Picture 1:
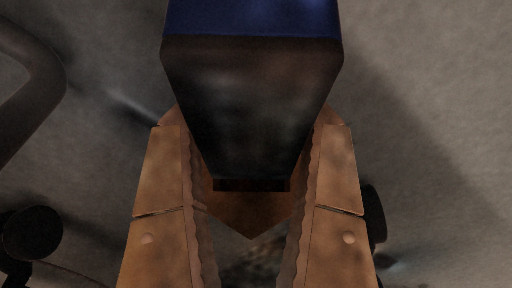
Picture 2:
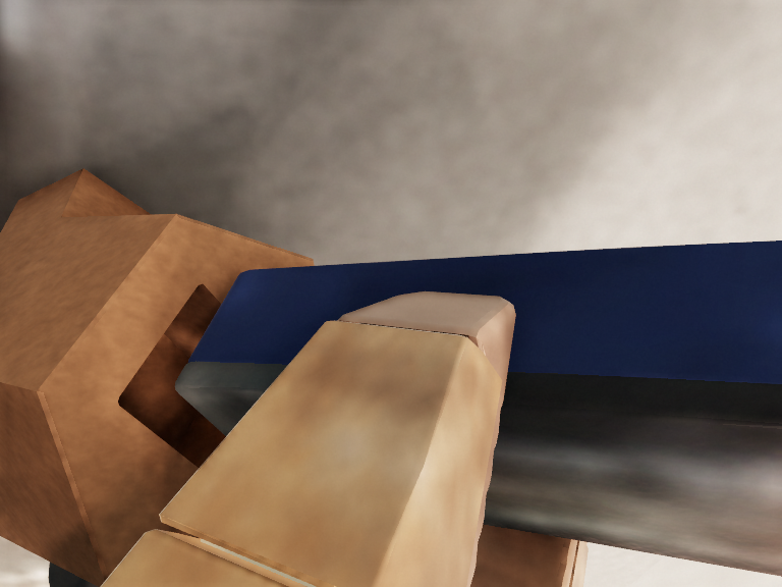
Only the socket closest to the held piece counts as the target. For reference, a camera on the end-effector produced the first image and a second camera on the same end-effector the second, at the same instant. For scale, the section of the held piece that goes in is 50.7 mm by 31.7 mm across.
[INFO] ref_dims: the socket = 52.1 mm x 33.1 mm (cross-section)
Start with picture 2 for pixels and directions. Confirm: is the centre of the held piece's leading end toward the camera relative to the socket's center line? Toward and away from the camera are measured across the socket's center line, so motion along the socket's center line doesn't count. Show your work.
Picture 2: leading end at [261, 386], socket at [227, 401]
Picture 1: leading end at [251, 156], socket at [251, 167]
Let g be the gap along the axis, d the offset away from picture 2's camera, and s the offset downward in picture 2
s ≈ -5.0 mm
In picture 2 it looks 6.9 mm out along the axis: 0.68 g + 0.73 d + 0.02 s = 6.9
In picture 1 it looks -0.2 mm across the axis (right is positive): 0.92 d + 0.39 s = -0.2
Solving: g = 8.3 mm, d = 1.9 mm
Answer: No
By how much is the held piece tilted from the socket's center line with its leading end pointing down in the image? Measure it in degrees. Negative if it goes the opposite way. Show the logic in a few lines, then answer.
Leading end at [261, 386]
50 mm back along its center line: [447, 399]
If it were straight, that would be at [439, 418]
The difference has a component of 21.1 px up in the image
At about 5.01 px/mm, that's 21.1 / 5.01 = 4.2 mm
Its tail end leans asin(4.2 / 50) = 5° that way, so its leading end points down in the image
Answer: 5
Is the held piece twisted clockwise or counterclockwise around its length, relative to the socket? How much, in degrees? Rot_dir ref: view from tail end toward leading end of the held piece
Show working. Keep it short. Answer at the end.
Across its leading end, its midline runs from [231, 445] to [287, 334]
Matched to the socket, that would run from [232, 445] to [287, 334]
So it's rolled about 0°
Answer: 0 degrees
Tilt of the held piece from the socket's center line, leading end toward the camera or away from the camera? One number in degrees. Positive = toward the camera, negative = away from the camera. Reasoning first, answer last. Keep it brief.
If it were straight, the held piece would be seen about 46° from end-on
It's seen about 49° from end-on
Its tail end leans 49 - 46 = 3° away from the camera, so its leading end points toward the camera
Answer: 3
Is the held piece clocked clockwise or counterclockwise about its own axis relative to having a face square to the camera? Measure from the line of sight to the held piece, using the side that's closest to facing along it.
Clockwise
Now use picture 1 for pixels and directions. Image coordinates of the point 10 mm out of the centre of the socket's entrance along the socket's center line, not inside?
[251, 164]
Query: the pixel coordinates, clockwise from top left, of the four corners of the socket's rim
[214, 143], [289, 144], [290, 192], [212, 191]
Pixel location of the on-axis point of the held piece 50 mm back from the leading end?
[251, 122]
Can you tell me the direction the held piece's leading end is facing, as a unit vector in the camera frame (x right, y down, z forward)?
[-0.02, 0.38, 0.92]
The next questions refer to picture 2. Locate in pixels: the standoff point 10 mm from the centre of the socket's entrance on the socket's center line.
[256, 407]
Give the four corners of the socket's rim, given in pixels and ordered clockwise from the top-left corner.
[200, 281], [310, 401], [251, 510], [115, 402]
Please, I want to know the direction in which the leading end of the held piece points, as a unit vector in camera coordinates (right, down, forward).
[-0.86, 0.02, 0.51]
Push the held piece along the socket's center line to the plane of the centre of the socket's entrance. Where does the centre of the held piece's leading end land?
[237, 382]
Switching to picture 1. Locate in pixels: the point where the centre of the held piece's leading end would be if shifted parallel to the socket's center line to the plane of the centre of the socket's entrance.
[251, 159]
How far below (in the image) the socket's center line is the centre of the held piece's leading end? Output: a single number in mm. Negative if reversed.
-5.3
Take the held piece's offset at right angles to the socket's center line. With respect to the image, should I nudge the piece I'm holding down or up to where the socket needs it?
down
